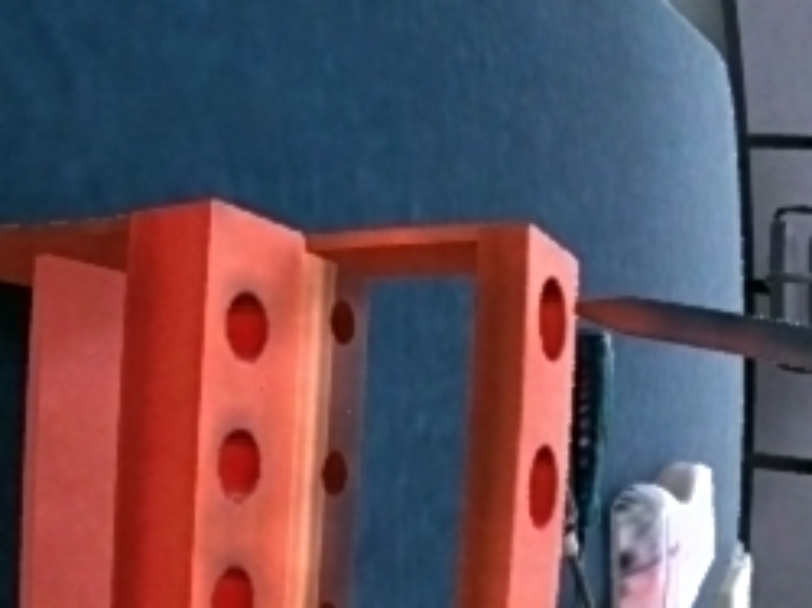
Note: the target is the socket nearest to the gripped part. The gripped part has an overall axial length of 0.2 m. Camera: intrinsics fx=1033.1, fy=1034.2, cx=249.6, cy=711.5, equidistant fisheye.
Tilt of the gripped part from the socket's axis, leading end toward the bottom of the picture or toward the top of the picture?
Up

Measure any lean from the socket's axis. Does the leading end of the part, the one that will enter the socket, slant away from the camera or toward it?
away

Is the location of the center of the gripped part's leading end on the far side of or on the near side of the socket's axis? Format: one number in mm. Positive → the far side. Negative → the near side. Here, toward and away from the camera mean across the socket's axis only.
3

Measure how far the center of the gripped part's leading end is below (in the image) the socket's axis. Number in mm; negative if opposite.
-2

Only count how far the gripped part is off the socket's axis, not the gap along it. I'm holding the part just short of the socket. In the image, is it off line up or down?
up

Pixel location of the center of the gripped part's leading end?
(576, 308)

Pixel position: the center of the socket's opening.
(553, 319)

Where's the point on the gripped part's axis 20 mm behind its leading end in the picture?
(697, 327)

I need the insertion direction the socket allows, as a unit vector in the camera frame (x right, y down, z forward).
[-0.81, -0.17, 0.56]

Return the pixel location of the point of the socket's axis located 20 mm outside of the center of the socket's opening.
(686, 324)

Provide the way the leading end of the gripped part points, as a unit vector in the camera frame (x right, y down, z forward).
[-0.66, -0.34, 0.68]

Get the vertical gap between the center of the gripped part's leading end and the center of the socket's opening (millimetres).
3

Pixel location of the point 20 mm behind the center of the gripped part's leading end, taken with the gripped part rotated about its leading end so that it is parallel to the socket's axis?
(708, 313)

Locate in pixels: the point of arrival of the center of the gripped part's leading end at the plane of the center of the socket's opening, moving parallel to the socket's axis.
(559, 308)
